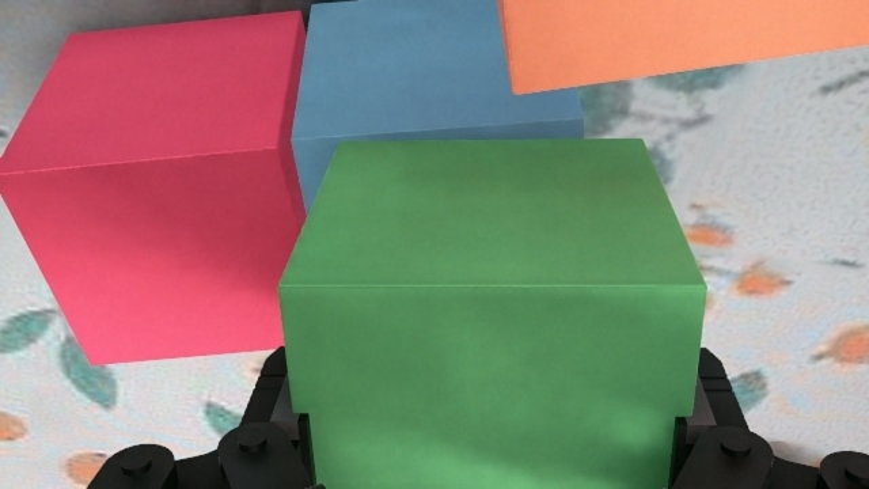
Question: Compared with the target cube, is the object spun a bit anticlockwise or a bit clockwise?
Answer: clockwise
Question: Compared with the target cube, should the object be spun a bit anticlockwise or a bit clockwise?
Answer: anticlockwise
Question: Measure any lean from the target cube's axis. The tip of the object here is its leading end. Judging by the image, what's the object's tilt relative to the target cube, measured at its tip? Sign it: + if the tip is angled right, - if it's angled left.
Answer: 3°
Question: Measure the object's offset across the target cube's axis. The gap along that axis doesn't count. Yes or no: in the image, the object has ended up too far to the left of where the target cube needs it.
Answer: No
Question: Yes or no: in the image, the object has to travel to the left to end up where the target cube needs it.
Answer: Yes
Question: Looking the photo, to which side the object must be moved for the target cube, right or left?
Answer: Left
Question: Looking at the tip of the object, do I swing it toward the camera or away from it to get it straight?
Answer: Toward
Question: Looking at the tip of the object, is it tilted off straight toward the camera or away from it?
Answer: Away
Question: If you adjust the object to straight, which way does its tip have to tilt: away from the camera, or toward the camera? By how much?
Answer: Toward the camera, 15 degrees
